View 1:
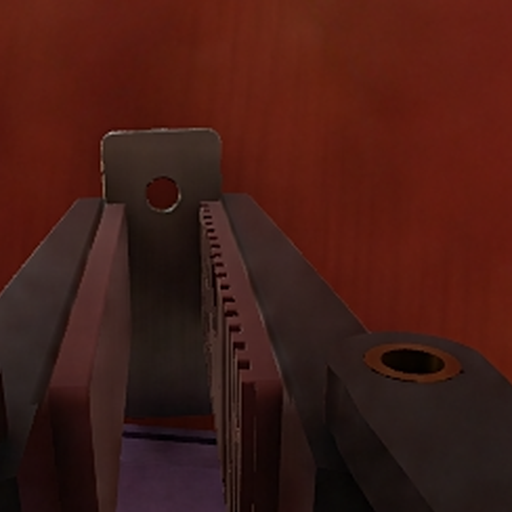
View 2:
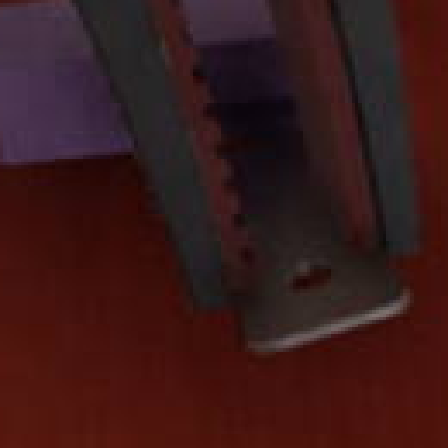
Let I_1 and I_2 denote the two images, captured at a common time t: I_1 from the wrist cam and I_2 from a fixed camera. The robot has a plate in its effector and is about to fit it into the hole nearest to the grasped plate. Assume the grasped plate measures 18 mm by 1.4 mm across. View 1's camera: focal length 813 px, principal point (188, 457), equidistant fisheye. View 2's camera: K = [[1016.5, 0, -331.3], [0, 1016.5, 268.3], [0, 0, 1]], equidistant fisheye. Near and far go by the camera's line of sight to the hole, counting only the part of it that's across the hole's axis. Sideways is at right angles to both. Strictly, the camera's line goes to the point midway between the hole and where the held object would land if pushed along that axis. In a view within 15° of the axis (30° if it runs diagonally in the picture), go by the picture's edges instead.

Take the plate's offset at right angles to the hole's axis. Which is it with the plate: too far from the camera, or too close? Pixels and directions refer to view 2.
Too far from the camera, 5.1 mm.
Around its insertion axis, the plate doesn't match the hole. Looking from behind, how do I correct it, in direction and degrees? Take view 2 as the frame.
Clockwise by 12.1°
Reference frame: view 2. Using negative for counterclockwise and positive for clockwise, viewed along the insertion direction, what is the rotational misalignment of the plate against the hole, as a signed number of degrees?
-12.1°
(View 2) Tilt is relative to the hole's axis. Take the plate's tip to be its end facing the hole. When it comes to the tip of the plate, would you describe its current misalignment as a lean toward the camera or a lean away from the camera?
Away
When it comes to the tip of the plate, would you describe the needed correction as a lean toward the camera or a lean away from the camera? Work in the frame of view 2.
Toward
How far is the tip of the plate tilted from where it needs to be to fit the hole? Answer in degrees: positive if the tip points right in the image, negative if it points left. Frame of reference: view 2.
-3.3°
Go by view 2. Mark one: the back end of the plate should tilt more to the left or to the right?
left
